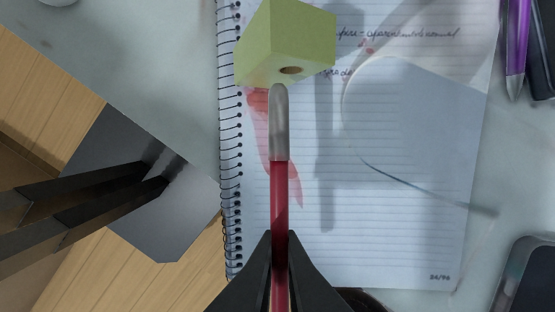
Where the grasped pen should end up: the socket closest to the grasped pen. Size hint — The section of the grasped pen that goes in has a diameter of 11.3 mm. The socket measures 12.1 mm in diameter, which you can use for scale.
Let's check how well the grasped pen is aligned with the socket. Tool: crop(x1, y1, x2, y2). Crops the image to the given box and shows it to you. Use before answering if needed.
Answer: crop(190, 30, 330, 170)
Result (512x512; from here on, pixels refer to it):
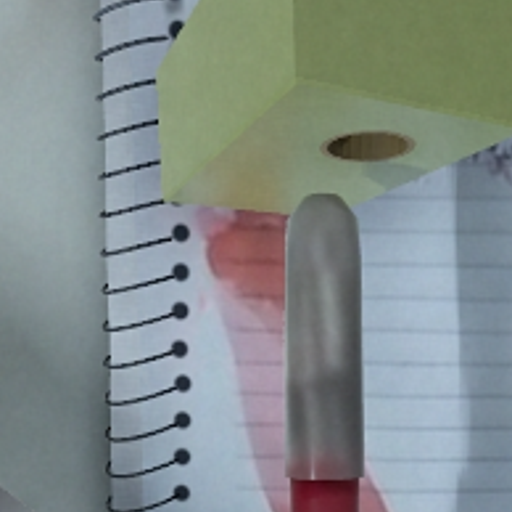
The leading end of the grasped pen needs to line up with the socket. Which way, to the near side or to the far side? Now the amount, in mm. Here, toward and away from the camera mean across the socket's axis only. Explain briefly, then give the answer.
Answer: Leading end at (322, 196), socket at (367, 147)
Gap along the axis ≈ 7.6 mm
Pushed straight in, it lands at (321, 140)
Its miss has a component of 9.0 px to the near side
Scale that way ≈ 2.31 px/mm
Offset = 9.0 / 2.31 = 3.9 mm
Answer: Far side, 3.9 mm
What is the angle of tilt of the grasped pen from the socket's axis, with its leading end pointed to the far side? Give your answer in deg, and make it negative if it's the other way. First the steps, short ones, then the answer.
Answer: If it were straight, the grasped pen would be seen about 76° from end-on
It's seen about 71° from end-on
Its tail end leans 76 - 71 = 5° to the near side, so its leading end points to the far side
Answer: 5
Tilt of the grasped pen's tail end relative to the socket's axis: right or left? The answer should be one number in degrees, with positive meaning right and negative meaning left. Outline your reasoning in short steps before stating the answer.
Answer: Leading end at (322, 196)
30 mm back along its center line: (324, 404)
If it were straight, that would be at (325, 404)
The difference has a component of 0.8 px left
At about 6.67 px/mm, that's 0.8 / 6.67 = 0.1 mm
Its tail end leans asin(0.1 / 30) = 0° that way
Answer: 0
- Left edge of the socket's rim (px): (326, 148)
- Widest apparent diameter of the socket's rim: 82 px
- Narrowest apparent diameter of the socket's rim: 27 px
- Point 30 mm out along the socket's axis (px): (368, 352)
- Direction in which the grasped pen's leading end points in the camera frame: [-0.01, -1.00, -0.06]
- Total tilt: 5°
